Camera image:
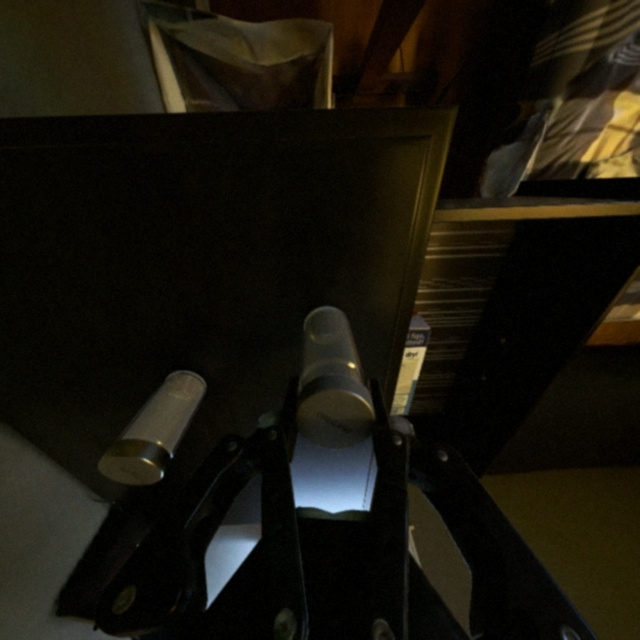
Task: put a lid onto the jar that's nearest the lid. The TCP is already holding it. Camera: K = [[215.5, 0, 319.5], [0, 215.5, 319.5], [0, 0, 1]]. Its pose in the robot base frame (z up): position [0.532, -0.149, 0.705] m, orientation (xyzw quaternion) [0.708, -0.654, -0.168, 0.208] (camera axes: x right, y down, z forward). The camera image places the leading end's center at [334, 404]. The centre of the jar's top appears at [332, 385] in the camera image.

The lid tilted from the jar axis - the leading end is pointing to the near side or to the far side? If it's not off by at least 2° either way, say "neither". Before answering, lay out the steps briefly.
Leading end at [334, 404]
10 mm back along its center line: [334, 417]
If it were straight, that would be at [336, 418]
The difference has a component of 1.7 px to the near side
At about 1.1 px/mm, that's 1.7 / 1.1 = 1.5 mm
Its rear end leans asin(1.5 / 10) = 9° that way, so its leading end points to the far side
So: far side

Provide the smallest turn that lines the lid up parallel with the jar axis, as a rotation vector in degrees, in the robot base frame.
[6, -8, 0]

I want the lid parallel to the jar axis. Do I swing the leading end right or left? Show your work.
Leading end at [334, 404]
10 mm back along its center line: [334, 417]
If it were straight, that would be at [336, 418]
The difference has a component of 1.4 px left
At about 1.76 px/mm, that's 1.4 / 1.76 = 0.8 mm
Its rear end leans asin(0.8 / 10) = 5° that way, so its leading end points right
So: left

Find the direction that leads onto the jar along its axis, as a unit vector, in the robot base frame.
[0.00, 0.00, -1.00]

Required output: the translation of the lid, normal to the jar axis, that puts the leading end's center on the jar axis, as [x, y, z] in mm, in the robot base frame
[0.3, 0.1, 0.0]
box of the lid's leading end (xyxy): [297, 373, 371, 430]
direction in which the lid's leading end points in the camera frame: [0.06, -0.38, 0.92]
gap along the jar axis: 14.6 mm
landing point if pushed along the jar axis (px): [332, 385]
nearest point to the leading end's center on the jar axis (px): [334, 403]
